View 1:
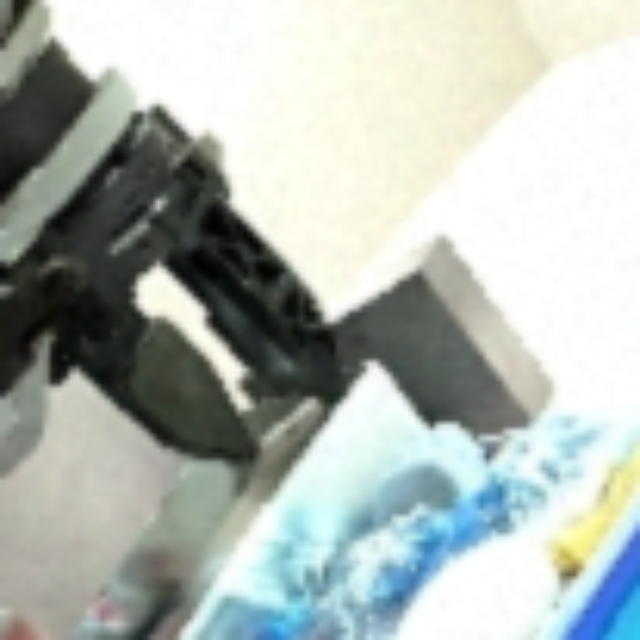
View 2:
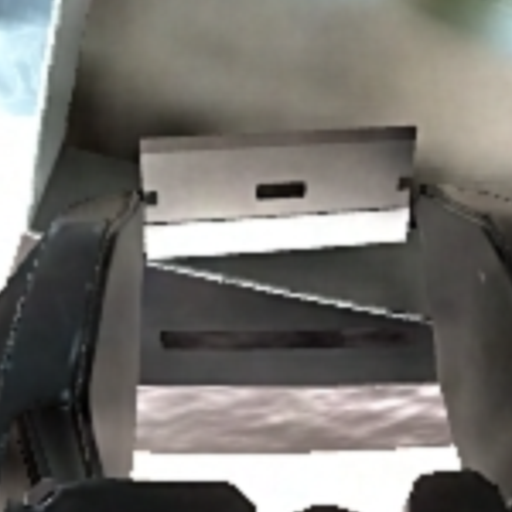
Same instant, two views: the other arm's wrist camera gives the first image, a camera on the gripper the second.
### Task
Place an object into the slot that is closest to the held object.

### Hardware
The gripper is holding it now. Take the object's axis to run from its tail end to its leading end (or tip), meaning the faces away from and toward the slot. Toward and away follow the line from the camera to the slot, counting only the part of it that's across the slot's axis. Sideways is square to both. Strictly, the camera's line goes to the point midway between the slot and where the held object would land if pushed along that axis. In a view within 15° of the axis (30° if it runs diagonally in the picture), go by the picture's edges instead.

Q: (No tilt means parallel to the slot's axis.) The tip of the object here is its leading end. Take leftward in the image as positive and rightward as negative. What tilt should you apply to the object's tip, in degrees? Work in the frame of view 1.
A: -5°
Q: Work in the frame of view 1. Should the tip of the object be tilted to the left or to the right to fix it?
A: The tip should be tilted to the right.
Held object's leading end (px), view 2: (278, 249)
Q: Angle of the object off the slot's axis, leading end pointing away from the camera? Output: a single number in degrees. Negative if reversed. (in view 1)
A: -3
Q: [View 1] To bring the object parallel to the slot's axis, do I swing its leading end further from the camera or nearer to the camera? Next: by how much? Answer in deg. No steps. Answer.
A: 3 degrees further
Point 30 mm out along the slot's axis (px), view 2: (296, 190)
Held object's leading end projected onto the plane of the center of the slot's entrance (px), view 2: (276, 331)
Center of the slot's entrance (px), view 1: (320, 364)
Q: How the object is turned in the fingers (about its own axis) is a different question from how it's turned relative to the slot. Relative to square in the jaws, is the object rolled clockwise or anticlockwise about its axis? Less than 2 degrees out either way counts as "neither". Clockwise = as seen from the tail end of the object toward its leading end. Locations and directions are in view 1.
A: Anticlockwise
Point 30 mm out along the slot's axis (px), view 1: (278, 433)
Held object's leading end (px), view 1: (303, 406)
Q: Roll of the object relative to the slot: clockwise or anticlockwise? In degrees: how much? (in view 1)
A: 7 degrees anticlockwise
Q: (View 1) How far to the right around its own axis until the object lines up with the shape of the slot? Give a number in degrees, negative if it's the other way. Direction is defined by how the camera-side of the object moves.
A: 7
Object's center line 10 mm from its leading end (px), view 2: (280, 191)
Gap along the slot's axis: 18 mm
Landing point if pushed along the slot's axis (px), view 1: (328, 366)
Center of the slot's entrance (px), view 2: (289, 339)
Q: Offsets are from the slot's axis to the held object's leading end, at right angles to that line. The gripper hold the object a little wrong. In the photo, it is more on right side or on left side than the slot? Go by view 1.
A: Right side
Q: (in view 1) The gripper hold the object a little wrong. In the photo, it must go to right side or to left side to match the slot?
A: Left side
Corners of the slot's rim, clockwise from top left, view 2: (160, 330), (414, 327), (418, 345), (158, 349)
